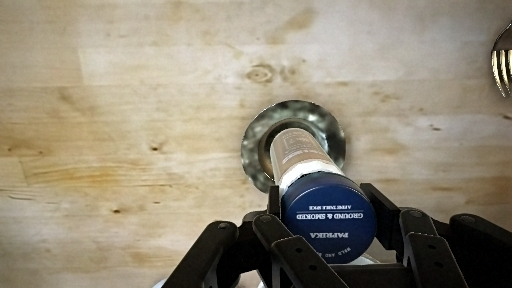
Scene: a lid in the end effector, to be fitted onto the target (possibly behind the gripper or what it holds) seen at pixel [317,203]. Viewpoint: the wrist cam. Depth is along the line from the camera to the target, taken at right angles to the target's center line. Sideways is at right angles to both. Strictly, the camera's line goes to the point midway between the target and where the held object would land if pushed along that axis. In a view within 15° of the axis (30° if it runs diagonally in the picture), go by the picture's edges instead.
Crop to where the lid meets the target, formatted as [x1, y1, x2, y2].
[250, 130, 390, 270]
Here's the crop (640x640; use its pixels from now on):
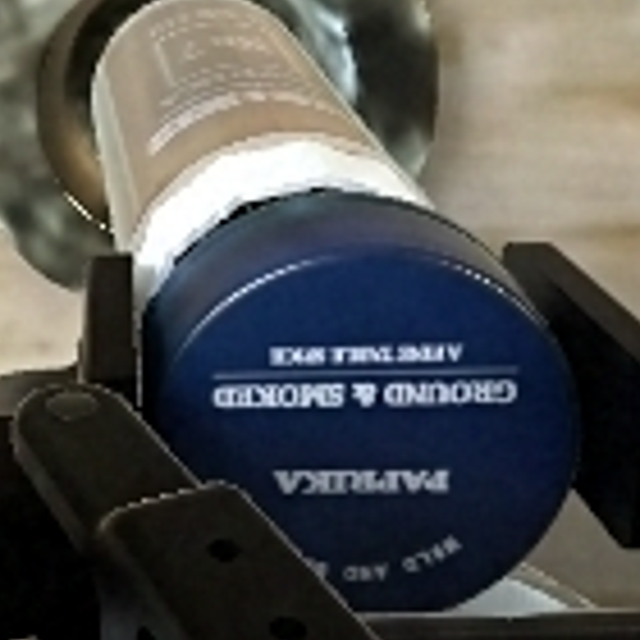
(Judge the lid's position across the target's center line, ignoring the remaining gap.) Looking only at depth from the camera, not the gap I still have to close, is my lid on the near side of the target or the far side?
It's on the far side.
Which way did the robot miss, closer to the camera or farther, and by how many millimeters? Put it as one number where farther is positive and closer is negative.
+3.5 mm
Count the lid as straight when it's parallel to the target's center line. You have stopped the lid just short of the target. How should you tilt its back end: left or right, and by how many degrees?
Right, 2°
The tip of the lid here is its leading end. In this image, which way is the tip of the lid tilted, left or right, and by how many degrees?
Right, 2 degrees
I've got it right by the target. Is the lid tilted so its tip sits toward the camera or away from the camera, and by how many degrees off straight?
Tip away from the camera, 3°
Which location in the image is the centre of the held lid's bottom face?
[332, 379]
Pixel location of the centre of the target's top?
[309, 335]
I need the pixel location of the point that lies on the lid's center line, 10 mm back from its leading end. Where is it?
[350, 421]
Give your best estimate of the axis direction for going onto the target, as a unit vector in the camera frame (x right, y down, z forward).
[-0.02, -0.29, 0.96]
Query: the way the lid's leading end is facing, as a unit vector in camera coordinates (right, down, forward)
[0.04, -0.26, 0.97]
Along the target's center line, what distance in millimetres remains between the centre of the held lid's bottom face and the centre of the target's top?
5.9 mm
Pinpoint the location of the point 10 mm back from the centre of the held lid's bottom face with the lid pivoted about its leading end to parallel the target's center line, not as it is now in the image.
[354, 424]
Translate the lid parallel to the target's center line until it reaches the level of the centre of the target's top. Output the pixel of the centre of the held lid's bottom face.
[321, 355]
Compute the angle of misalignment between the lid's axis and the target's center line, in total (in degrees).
3
